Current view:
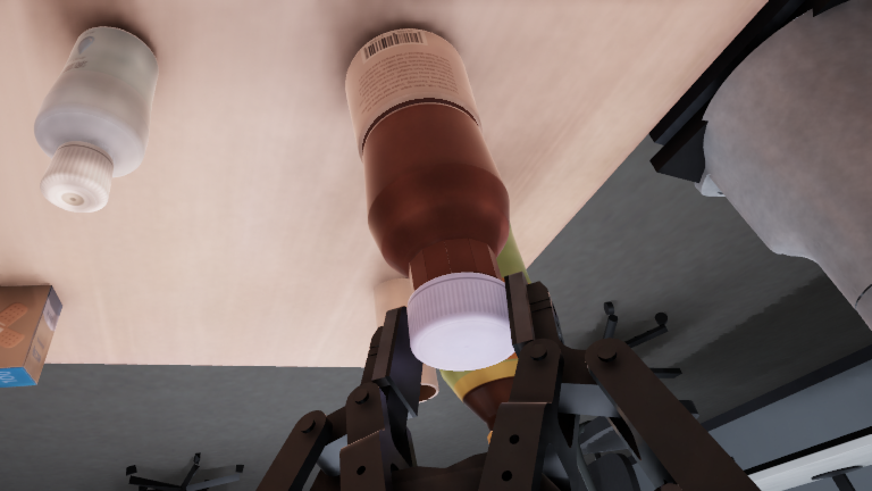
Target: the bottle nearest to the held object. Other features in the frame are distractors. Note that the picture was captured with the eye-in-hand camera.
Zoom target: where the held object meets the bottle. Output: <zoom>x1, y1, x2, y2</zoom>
<zoom>390, 210, 570, 390</zoom>
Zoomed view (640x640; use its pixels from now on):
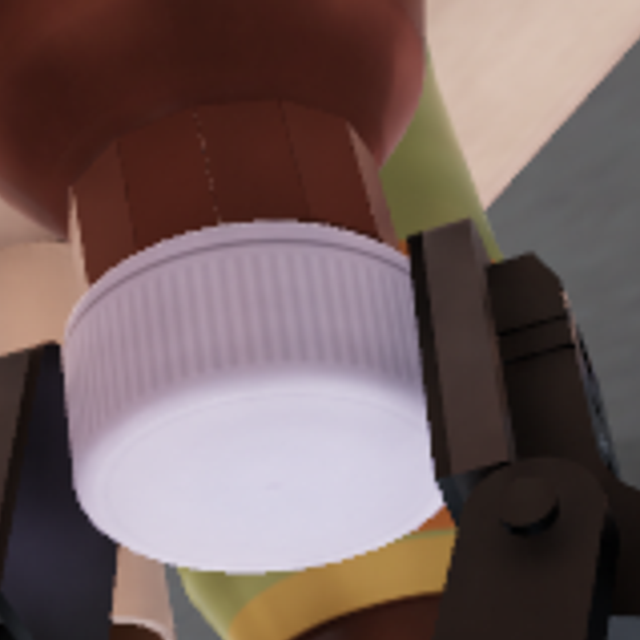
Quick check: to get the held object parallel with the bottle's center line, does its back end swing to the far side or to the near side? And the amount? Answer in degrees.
far side, 5°
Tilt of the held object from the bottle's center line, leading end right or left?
right
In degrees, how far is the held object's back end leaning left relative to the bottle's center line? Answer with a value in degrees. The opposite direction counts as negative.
6
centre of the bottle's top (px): (246, 311)
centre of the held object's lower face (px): (252, 331)
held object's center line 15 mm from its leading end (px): (265, 453)
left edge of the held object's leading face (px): (66, 357)
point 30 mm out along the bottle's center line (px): (304, 570)
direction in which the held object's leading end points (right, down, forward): [-0.06, -0.75, 0.65]
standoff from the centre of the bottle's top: 2.5 mm
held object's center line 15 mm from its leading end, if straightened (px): (280, 456)
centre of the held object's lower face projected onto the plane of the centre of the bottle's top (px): (248, 312)
